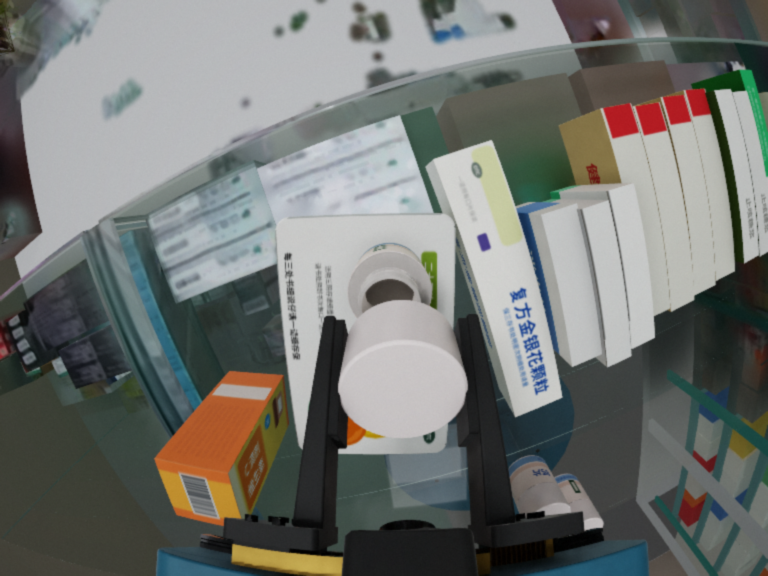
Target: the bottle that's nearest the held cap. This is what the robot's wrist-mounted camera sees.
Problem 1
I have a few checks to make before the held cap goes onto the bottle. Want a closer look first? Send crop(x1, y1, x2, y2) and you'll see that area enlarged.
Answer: crop(270, 250, 490, 470)
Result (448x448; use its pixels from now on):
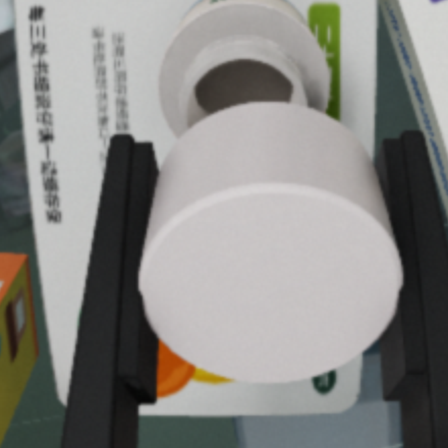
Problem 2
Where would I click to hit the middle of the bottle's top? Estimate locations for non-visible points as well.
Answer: (244, 115)
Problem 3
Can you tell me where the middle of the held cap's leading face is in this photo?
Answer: (267, 201)
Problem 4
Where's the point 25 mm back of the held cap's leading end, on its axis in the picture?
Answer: (270, 291)
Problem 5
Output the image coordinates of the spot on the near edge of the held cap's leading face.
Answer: (262, 100)
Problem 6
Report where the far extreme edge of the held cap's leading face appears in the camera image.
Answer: (271, 286)
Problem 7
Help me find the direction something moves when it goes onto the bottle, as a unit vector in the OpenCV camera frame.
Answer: [0.01, -0.23, 0.97]
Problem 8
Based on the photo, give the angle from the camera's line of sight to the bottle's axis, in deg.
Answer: 16.0 degrees
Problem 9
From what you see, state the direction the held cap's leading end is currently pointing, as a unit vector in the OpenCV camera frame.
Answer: [0.02, -0.41, 0.91]
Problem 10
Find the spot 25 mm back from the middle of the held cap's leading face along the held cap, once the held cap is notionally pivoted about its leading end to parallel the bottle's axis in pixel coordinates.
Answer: (273, 264)
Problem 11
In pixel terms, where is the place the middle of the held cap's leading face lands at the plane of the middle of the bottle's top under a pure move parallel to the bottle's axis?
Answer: (264, 162)
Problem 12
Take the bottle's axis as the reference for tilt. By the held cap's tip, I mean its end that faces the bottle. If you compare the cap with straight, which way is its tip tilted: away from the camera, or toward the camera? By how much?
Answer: Toward the camera, 11.2 degrees
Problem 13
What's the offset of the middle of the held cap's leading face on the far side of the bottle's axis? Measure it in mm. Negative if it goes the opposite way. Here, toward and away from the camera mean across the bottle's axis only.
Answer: 10
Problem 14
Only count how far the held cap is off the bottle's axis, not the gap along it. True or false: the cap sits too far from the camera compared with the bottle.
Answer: True
